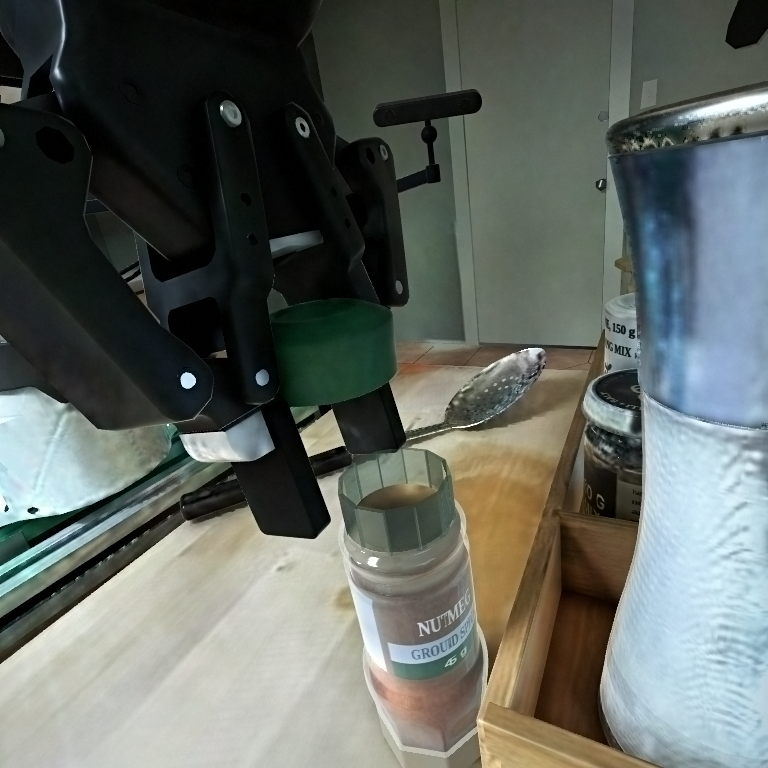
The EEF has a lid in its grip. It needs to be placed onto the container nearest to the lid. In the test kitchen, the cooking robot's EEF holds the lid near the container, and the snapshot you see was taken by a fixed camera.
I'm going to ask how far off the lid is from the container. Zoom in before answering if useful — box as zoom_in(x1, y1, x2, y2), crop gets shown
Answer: zoom_in(180, 240, 530, 590)
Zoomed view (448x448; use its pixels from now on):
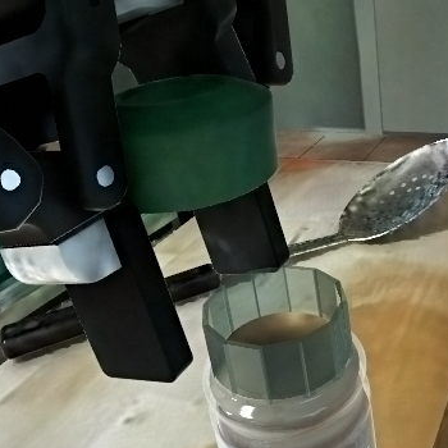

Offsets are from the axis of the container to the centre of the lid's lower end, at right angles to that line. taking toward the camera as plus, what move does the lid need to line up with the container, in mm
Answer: +4.7 mm

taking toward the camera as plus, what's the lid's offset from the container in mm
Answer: -4.7 mm

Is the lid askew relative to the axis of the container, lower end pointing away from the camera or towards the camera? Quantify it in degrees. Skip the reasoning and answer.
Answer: 0 degrees
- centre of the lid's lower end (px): (189, 175)
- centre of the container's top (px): (273, 302)
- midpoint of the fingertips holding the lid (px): (208, 317)
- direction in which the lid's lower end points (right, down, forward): [0.14, 0.92, 0.37]
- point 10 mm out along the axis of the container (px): (266, 265)
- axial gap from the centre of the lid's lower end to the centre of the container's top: 33.5 mm
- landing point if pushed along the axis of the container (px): (216, 303)
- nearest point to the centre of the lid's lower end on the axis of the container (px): (250, 171)
